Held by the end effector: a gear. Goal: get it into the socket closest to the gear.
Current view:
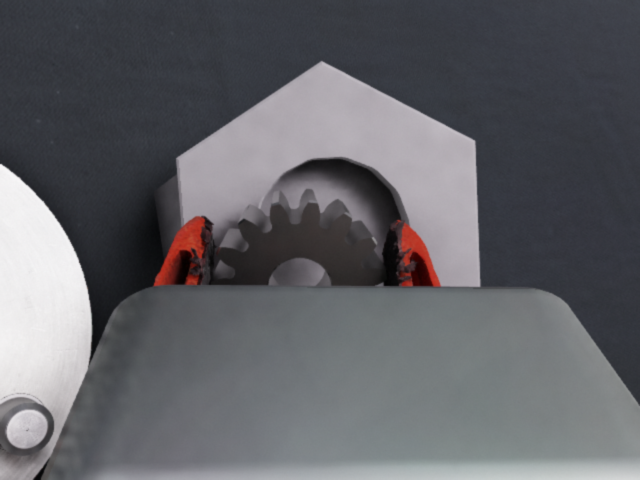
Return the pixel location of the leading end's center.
[298, 265]
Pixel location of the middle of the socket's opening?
[331, 235]
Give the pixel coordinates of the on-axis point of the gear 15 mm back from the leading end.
[299, 278]
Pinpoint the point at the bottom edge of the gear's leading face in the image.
[298, 338]
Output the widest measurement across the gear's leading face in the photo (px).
154
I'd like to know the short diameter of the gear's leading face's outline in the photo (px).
148
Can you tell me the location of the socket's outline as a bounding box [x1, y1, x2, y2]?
[252, 157, 409, 313]
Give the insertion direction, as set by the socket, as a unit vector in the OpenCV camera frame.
[-0.04, -0.09, 1.00]
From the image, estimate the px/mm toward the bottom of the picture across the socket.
3.5
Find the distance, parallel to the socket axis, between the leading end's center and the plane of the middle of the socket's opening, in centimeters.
Hard to tell when looking along the axis: about 0.00 to 1.60 cm. A side view would help.
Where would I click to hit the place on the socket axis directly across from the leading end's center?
[333, 237]
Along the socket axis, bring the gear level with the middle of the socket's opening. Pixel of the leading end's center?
[298, 261]
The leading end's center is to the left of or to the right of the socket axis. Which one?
Left
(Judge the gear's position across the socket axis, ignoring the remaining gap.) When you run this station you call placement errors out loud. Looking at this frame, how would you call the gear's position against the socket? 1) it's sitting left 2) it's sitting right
1
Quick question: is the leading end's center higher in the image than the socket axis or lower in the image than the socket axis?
Lower
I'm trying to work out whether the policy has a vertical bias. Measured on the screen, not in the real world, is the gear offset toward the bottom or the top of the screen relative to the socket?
Bottom
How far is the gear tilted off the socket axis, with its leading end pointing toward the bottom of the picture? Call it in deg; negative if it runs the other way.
-6
